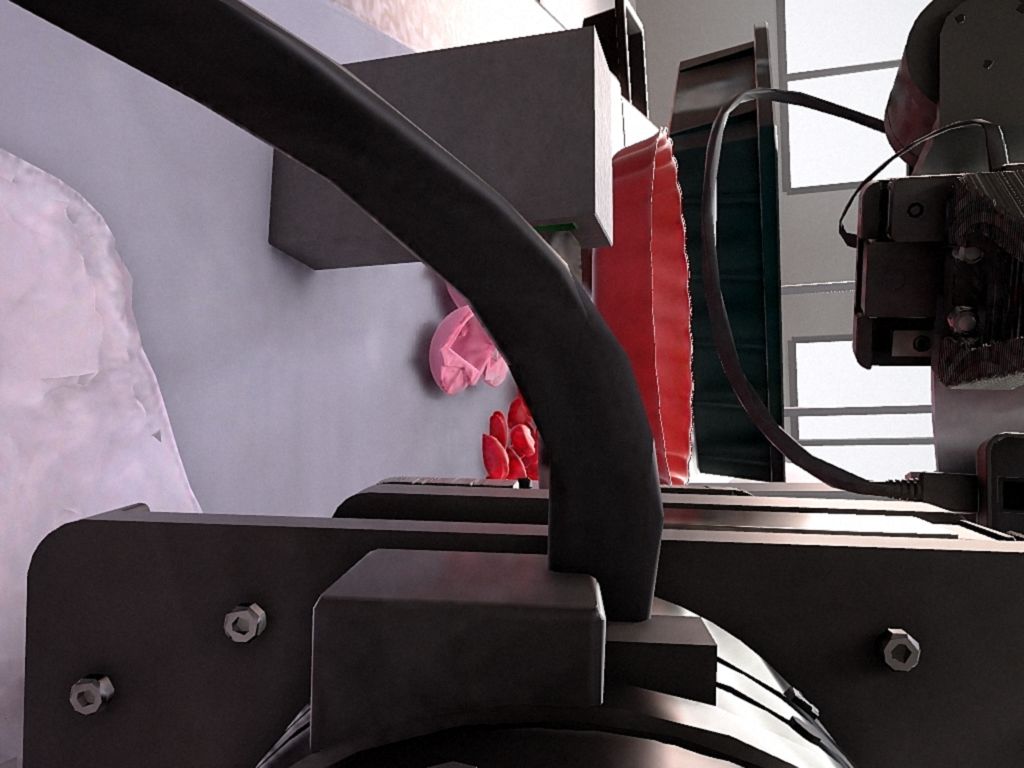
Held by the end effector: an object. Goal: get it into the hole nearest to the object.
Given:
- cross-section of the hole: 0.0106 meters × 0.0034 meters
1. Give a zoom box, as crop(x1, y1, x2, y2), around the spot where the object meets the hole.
crop(500, 170, 620, 290)
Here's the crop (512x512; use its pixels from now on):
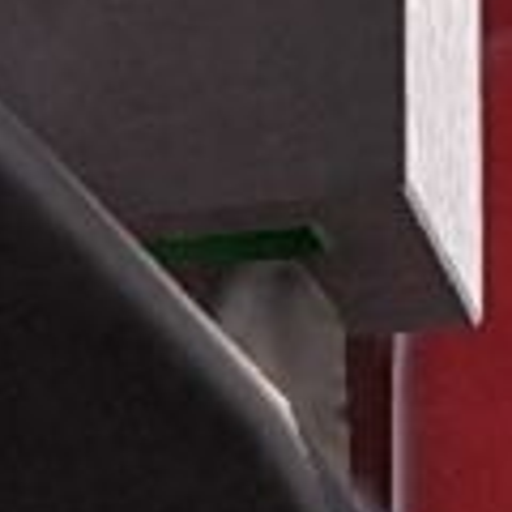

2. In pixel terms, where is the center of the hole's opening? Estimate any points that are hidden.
x=212, y=247

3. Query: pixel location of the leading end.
x=257, y=263

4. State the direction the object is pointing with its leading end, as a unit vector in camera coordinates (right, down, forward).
[-0.01, -1.00, 0.02]

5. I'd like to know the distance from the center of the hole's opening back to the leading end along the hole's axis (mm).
0.3

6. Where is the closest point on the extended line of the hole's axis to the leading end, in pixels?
x=212, y=253

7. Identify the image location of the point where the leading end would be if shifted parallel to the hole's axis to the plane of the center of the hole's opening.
x=257, y=257

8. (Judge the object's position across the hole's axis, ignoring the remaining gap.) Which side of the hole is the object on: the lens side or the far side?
the far side

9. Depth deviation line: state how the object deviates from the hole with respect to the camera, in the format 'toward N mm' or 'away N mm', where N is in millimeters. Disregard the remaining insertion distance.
away 1.5 mm

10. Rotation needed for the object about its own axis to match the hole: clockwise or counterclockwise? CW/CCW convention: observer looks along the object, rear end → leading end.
counterclockwise

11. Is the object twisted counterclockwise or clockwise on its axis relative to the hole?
clockwise

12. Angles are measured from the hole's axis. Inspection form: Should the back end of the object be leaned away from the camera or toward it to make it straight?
The back end should be leaned 8° toward the camera.

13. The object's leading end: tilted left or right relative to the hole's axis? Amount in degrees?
0°
